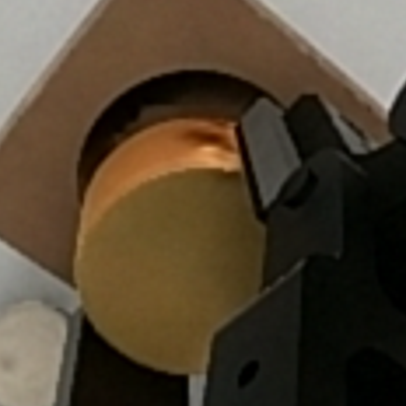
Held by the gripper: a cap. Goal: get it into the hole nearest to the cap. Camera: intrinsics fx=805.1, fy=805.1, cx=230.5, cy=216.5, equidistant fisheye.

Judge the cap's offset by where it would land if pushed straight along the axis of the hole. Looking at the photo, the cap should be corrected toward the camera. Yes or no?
Yes
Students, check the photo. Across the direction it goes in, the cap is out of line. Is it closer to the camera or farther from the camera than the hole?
Farther
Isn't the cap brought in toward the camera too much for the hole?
No
